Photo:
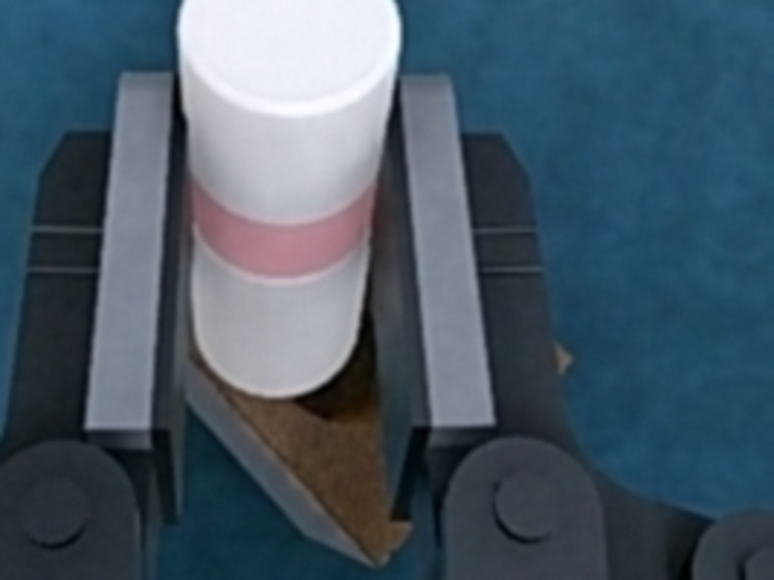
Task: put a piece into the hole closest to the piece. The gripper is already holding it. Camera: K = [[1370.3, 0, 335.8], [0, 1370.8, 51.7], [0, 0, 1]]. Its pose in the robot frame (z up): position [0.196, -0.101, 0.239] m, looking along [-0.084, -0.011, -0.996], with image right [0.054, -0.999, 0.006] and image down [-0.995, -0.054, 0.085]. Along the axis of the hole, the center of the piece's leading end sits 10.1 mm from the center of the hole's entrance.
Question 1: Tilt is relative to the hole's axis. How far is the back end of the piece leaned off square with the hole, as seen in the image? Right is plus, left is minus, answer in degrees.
-7°
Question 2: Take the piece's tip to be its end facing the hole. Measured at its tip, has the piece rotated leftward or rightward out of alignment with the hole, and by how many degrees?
Rightward, 7°
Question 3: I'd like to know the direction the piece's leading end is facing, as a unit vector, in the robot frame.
[-0.67, 0.01, -0.74]
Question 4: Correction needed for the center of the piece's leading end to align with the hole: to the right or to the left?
right
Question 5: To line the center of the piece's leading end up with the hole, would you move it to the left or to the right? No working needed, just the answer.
right
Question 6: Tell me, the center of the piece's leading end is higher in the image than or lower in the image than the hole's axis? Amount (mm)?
0.4 mm higher
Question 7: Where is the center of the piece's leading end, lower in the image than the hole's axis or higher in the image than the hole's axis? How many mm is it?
0.4 mm higher
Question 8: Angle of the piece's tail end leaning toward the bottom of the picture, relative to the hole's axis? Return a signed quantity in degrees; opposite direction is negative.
-22
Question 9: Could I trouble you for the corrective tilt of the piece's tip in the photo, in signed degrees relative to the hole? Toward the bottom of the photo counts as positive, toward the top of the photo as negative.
-22°
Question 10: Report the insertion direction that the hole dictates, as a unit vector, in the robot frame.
[-0.34, 0.17, -0.92]
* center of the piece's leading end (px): (276, 322)
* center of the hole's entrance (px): (352, 332)
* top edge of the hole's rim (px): (352, 242)
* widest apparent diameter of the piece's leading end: 163 px
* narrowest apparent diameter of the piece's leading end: 149 px
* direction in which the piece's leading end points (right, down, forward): [-0.06, 0.60, 0.80]
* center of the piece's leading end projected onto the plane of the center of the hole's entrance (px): (264, 327)
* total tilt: 23°
